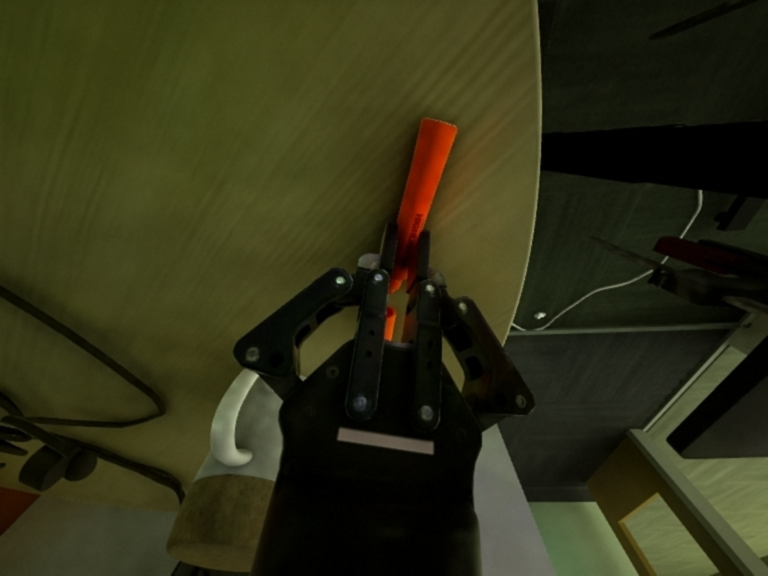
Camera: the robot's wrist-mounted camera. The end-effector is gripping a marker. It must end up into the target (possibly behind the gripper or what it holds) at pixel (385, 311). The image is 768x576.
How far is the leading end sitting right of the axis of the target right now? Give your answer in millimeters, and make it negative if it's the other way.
+0.3
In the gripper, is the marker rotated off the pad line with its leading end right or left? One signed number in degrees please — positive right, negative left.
+1
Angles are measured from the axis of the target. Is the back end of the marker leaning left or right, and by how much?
Right, 7°
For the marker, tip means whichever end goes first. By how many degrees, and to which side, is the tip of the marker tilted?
7° to the left
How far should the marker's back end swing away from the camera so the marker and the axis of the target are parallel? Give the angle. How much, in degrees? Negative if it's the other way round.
+1
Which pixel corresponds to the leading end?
[388, 295]
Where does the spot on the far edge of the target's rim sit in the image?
[386, 307]
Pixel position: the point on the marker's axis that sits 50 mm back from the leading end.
[407, 230]
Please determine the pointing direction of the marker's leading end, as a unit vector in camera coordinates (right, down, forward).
[-0.23, 0.81, 0.53]
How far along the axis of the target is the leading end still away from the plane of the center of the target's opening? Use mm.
14.5 mm
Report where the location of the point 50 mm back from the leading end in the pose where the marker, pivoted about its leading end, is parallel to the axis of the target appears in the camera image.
[398, 228]
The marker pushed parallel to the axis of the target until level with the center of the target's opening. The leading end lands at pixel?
[386, 310]
